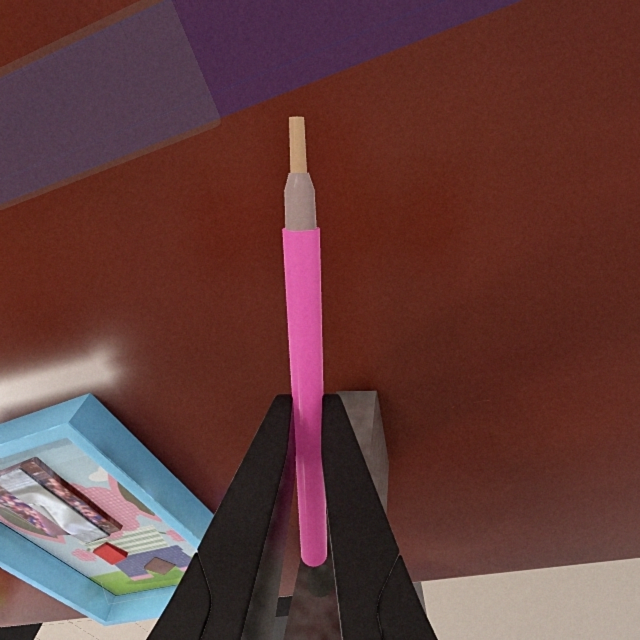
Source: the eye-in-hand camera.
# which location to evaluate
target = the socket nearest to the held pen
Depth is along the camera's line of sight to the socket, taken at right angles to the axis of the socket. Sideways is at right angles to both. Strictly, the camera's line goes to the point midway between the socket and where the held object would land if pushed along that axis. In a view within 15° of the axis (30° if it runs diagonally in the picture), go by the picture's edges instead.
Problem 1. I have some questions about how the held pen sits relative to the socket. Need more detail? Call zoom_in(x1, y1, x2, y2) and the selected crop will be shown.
zoom_in(250, 450, 440, 640)
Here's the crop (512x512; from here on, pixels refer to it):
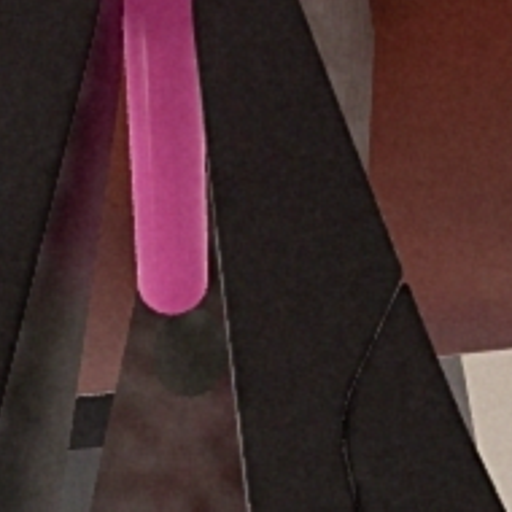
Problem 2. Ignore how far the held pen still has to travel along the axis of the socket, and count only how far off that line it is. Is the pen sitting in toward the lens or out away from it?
out
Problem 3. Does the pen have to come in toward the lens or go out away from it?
in
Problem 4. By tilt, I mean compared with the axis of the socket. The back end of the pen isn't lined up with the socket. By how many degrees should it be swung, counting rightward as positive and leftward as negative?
-14°
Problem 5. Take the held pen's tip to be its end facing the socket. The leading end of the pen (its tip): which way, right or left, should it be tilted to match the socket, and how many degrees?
Right, 14°
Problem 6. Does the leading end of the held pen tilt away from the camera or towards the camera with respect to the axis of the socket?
towards
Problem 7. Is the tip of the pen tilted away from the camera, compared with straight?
No
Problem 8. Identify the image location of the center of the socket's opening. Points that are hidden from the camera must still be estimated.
(191, 351)
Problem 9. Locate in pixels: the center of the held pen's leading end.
(172, 280)
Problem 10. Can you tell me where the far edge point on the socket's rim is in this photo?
(175, 314)
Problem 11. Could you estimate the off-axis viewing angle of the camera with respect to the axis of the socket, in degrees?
25°
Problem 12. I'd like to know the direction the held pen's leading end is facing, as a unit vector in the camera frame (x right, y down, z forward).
[0.02, 0.93, 0.37]
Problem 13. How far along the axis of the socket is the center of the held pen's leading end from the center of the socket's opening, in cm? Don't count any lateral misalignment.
1.0 cm
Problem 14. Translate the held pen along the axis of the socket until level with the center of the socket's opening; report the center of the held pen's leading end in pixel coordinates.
(191, 324)
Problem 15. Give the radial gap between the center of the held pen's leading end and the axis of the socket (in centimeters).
0.3 cm
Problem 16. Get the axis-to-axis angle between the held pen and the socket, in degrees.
15°
